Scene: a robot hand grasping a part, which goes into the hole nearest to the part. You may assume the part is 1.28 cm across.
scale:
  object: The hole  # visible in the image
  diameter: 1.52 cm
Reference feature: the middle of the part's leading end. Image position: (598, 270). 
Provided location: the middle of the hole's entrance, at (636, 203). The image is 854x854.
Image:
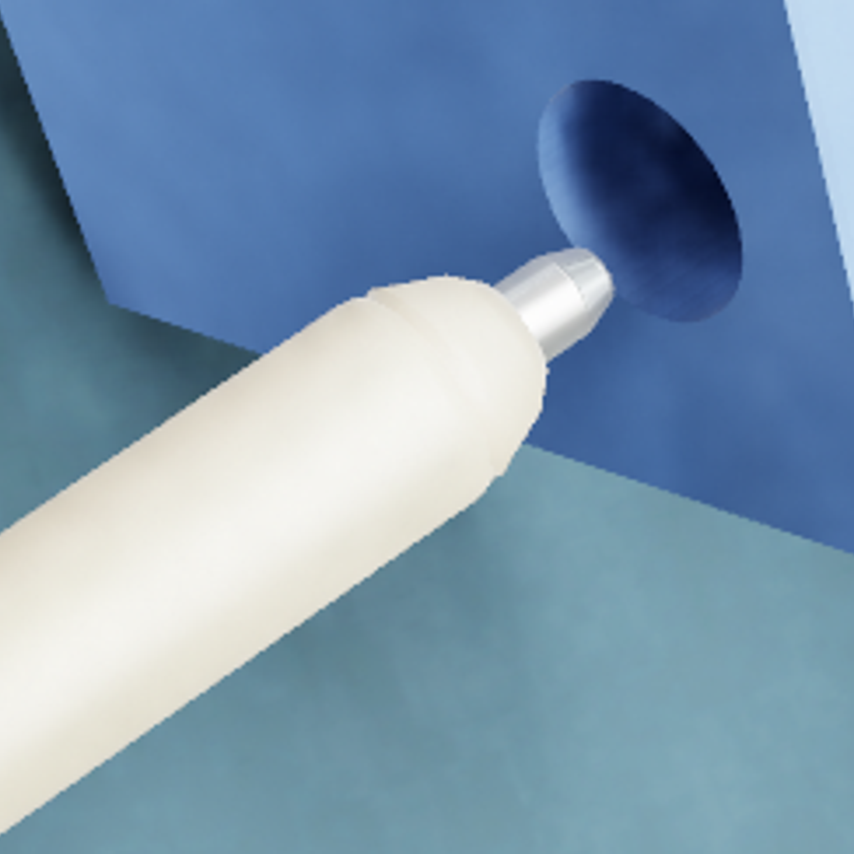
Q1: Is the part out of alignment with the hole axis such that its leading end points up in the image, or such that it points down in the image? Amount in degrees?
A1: 1° up

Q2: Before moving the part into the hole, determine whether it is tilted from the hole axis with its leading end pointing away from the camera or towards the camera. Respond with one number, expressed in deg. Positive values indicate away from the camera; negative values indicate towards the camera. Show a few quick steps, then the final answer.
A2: If it were straight, the part would be seen about 56° from end-on
It's seen about 69° from end-on
Its tail end leans 69 - 56 = 13° away from the camera, so its leading end points towards the camera
So: -13

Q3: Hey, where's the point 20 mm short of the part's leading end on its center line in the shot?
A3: (306, 471)

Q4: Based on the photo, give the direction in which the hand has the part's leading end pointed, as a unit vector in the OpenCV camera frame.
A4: [0.82, -0.54, 0.19]

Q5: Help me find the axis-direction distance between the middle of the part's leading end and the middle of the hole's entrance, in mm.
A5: 4.7

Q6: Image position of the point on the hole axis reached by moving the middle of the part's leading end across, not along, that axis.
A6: (576, 242)

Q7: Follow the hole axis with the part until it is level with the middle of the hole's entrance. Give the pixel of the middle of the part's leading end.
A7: (657, 230)
